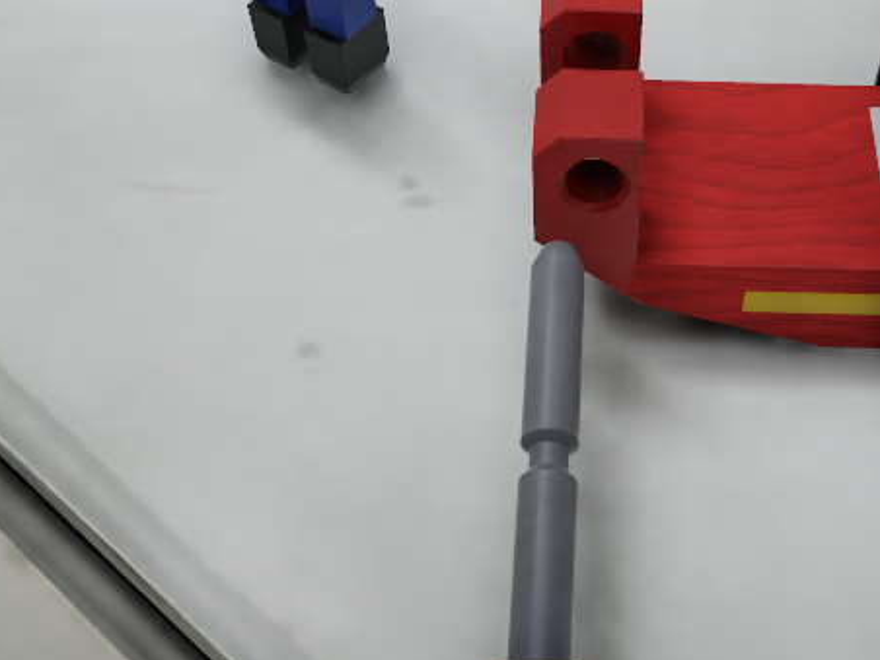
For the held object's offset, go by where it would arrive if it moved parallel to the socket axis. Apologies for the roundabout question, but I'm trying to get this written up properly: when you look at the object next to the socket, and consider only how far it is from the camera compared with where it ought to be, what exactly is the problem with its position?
It's too far from the camera
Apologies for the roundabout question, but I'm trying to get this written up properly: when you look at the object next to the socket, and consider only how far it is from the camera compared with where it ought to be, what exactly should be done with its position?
Move it closer to the camera
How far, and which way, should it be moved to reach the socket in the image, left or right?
5.0 mm right
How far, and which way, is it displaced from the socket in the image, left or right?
5.0 mm left
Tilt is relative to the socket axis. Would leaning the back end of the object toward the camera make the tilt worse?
No
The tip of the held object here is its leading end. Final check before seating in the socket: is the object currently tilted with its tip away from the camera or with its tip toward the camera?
It is tilted with its tip 2° toward the camera.
